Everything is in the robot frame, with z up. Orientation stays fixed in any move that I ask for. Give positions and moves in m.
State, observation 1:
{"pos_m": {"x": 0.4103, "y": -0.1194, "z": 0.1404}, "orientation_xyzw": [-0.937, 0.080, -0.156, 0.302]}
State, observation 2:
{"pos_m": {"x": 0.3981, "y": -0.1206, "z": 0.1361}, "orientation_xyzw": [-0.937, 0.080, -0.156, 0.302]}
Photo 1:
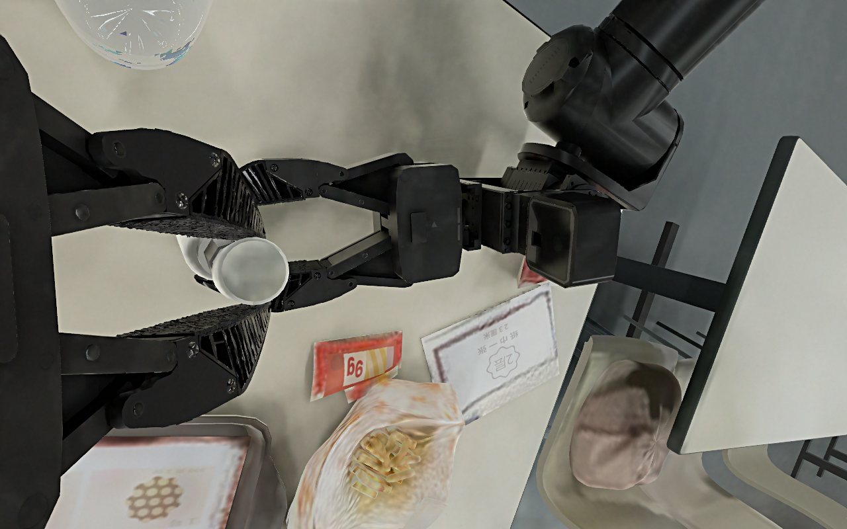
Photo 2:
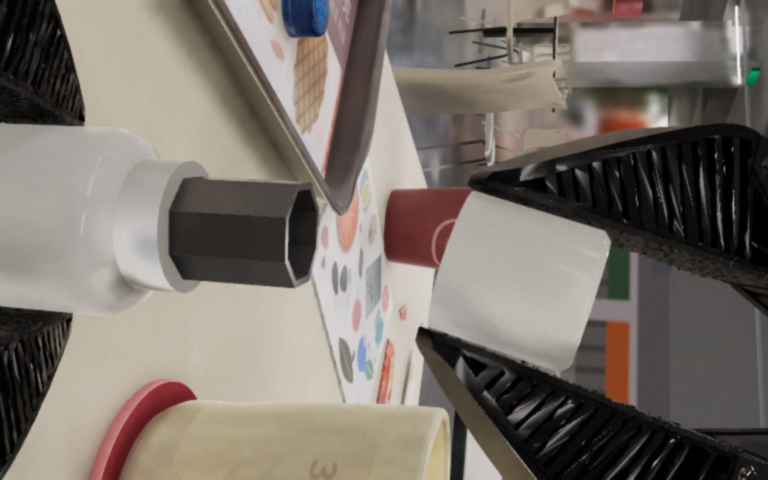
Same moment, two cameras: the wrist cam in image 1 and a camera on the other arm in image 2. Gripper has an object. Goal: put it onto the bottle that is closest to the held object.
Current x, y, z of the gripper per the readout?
{"x": 0.3981, "y": -0.1206, "z": 0.1361}
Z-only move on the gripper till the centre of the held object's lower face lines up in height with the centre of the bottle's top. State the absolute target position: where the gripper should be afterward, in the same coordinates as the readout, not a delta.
{"x": 0.3981, "y": -0.1206, "z": 0.1061}
